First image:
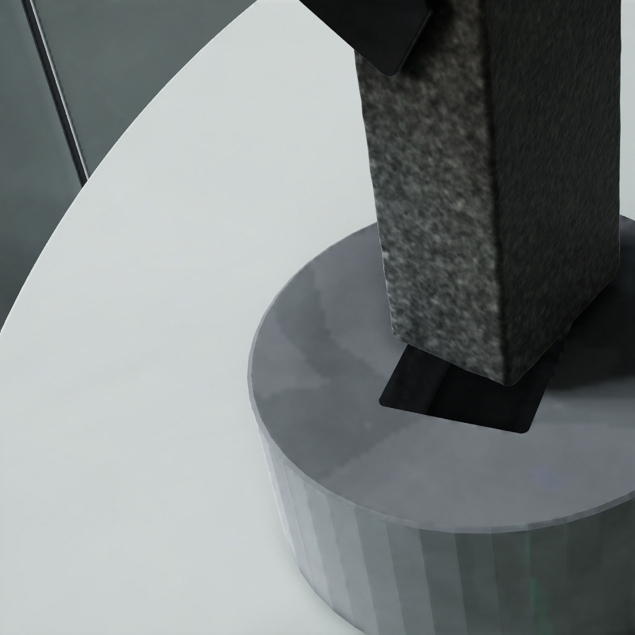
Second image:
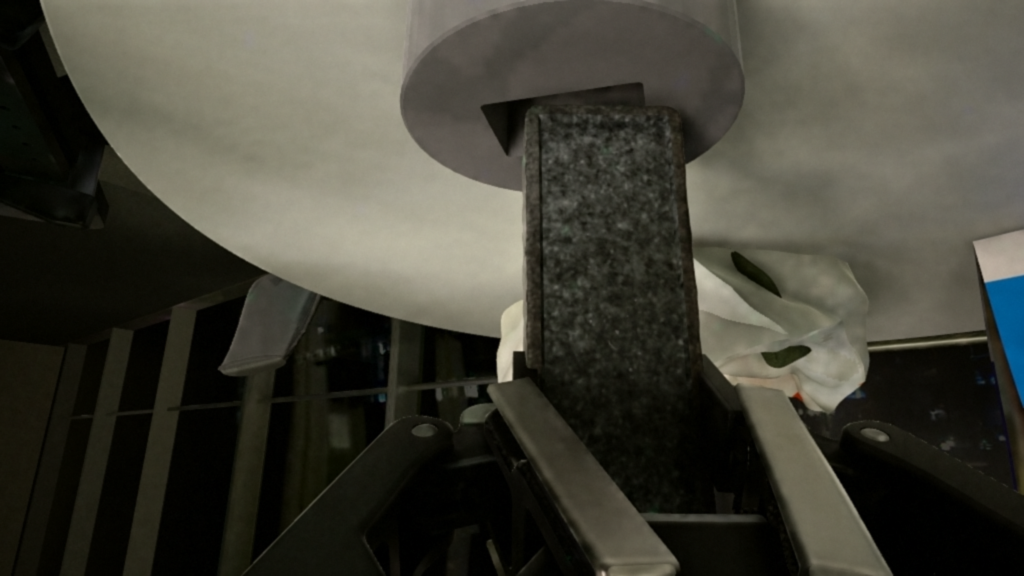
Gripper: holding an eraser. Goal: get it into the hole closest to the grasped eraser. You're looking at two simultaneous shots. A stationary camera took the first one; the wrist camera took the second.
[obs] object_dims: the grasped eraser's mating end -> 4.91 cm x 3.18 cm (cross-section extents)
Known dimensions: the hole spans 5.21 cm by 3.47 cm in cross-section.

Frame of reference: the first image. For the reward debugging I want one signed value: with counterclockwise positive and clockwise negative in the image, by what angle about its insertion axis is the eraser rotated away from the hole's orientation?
-16.0°
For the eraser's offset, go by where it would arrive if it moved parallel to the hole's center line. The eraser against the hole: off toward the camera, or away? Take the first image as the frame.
away
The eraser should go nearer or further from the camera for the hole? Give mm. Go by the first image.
Nearer, 8 mm.
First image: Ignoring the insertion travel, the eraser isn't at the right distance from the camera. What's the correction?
Bring it closer to the camera.
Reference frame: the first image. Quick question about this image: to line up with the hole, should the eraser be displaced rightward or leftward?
It should be displaced leftward.
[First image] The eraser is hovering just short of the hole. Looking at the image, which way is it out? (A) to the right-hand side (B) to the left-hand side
A
